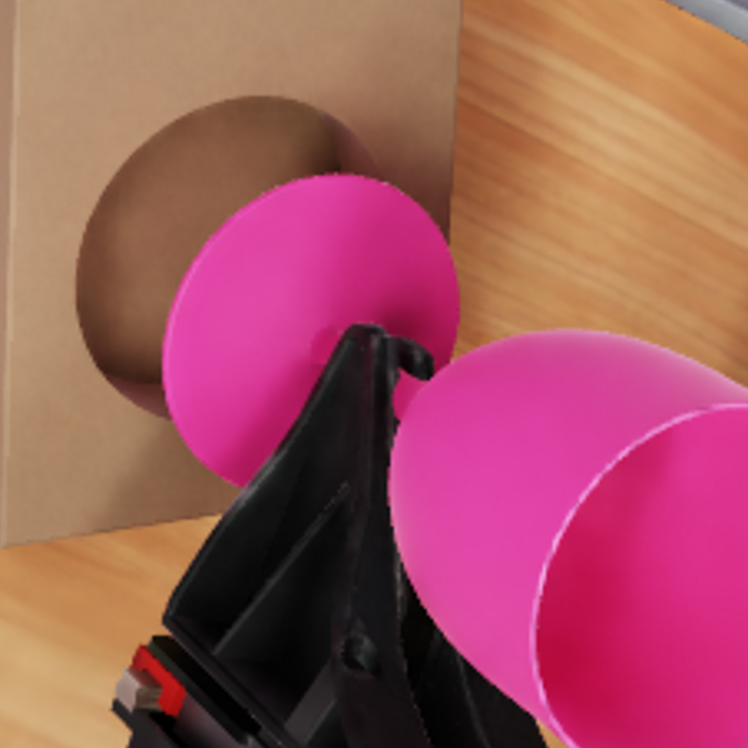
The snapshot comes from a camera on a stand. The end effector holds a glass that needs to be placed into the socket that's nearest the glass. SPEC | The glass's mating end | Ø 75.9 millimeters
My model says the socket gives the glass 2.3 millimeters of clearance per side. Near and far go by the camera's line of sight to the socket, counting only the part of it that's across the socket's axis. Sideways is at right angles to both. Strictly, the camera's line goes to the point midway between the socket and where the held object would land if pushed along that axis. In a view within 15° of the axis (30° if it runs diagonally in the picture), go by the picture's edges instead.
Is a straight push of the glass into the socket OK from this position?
No. Swing the glass's tail end 3° toward the bottom of the picture, pivoting on its leading end. Shift the glass 0.21 cm toward the top of the picture and 0.33 cm nearer to the camera. Then guide it straight in.
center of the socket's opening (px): (235, 261)
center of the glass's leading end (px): (310, 333)
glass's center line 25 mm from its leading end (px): (364, 369)
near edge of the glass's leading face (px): (200, 245)
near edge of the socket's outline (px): (119, 168)
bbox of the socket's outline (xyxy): [75, 97, 391, 423]
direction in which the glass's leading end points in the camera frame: [-0.53, -0.31, 0.79]
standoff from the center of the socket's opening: 3.72 cm
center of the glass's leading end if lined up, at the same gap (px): (306, 318)
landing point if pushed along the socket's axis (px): (239, 276)
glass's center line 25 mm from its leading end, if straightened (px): (359, 373)
